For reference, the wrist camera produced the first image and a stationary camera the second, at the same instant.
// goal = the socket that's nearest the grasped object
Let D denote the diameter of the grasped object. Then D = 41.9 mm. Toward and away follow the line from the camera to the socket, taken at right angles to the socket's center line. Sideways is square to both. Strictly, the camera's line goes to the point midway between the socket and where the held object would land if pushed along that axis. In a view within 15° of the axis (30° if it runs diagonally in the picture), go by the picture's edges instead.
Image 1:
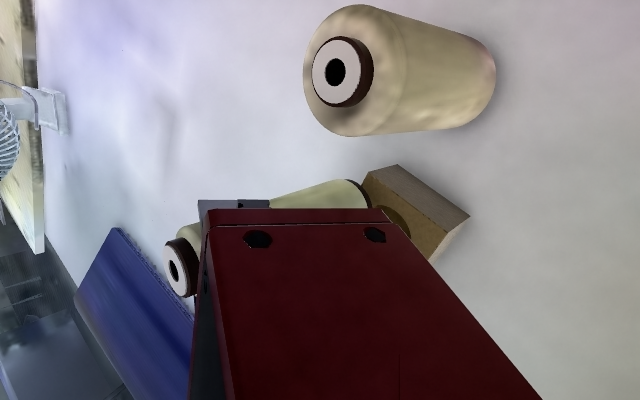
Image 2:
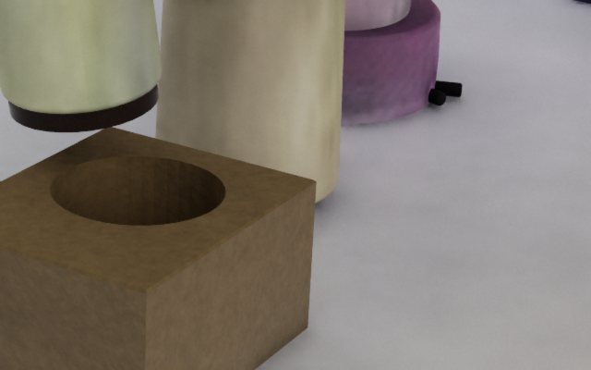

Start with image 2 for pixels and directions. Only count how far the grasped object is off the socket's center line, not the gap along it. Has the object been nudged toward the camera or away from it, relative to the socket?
Away from it

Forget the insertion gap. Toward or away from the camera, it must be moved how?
Toward the camera

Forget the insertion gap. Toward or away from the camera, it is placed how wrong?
Too far away from the camera

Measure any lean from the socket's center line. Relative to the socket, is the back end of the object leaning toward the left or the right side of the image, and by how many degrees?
Toward the left side, 6.7 degrees

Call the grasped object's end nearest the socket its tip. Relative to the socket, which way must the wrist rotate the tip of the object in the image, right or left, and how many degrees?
Left, 6.7 degrees

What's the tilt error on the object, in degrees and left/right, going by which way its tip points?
6.7° right

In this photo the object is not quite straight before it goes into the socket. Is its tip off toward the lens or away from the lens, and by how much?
Away from the lens, 1.8°

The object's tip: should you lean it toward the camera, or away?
toward

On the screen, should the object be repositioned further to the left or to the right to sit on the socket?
It should be repositioned further to the right.

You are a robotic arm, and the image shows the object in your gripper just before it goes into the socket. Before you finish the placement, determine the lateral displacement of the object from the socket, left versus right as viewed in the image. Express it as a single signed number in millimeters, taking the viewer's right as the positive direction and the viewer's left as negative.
-14 mm
